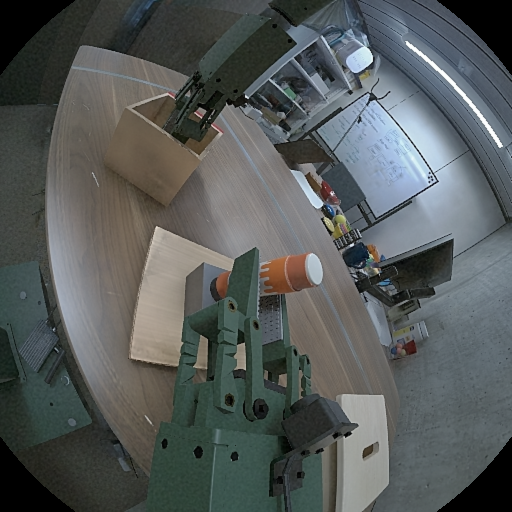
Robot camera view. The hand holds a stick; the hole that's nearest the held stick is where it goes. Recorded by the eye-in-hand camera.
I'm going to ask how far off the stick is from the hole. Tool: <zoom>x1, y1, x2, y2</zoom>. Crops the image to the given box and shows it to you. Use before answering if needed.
<zoom>190, 210, 340, 360</zoom>
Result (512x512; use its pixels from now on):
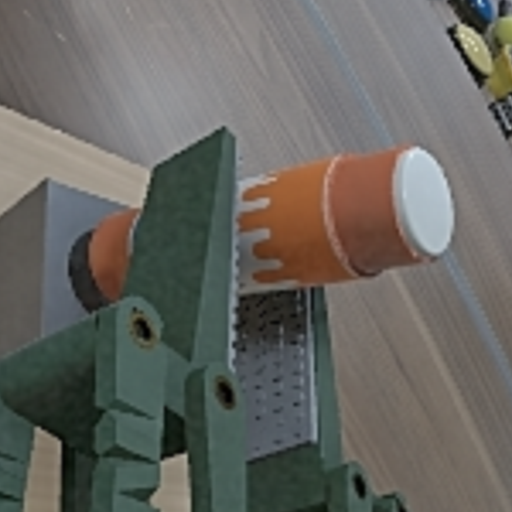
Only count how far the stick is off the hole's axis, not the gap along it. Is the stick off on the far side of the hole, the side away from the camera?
Yes
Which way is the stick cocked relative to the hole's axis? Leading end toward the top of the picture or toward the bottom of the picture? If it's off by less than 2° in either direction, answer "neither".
up
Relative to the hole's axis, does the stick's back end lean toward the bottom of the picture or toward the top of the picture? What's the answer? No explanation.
down
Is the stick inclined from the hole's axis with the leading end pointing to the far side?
yes
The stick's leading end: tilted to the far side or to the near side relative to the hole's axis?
far side
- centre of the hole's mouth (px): (113, 277)
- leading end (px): (126, 259)
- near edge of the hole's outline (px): (77, 299)
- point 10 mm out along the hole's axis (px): (133, 265)
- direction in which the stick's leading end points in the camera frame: [-0.74, 0.21, 0.64]
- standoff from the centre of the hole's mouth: 5.5 mm
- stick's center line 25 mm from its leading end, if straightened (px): (183, 225)
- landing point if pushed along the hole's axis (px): (115, 266)
